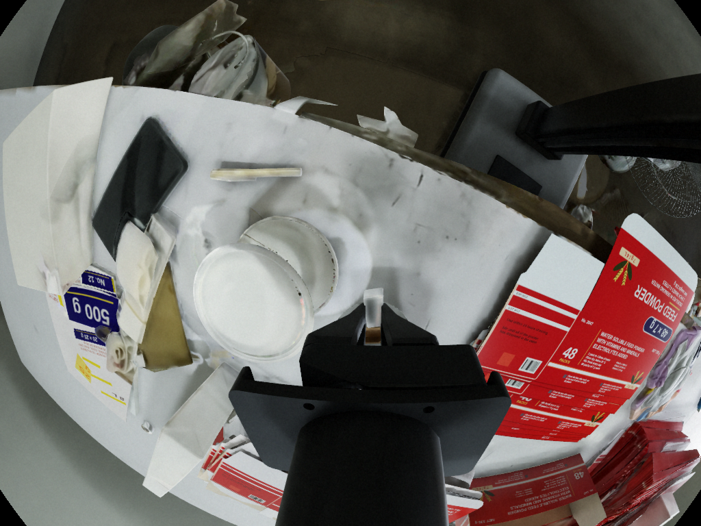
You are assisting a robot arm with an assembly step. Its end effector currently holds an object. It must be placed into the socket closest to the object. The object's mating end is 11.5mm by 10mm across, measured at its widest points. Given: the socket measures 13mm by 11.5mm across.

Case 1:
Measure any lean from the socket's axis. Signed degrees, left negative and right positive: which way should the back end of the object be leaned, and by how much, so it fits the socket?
-4°
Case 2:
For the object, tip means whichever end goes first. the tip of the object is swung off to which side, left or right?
left
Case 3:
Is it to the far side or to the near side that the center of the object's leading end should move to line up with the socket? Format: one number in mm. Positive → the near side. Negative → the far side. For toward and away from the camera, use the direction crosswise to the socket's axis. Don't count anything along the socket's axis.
0
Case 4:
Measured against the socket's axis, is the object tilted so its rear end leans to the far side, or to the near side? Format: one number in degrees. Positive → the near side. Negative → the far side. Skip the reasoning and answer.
-21
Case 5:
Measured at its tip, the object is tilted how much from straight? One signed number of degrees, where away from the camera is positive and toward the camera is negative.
-21°
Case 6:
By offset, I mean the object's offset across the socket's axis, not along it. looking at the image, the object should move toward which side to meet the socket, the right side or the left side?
the left side
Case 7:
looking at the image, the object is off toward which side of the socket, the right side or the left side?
the right side
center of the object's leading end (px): x=373, y=323
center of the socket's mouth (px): x=371, y=335
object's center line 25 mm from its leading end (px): x=372, y=294
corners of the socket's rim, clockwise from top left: x=363, y=328, x=380, y=328, x=380, y=342, x=362, y=342
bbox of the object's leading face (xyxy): [366, 318, 380, 328]
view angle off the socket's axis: 23°
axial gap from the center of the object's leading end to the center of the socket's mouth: 18 mm
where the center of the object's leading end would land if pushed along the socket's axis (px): x=375, y=334
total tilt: 22°
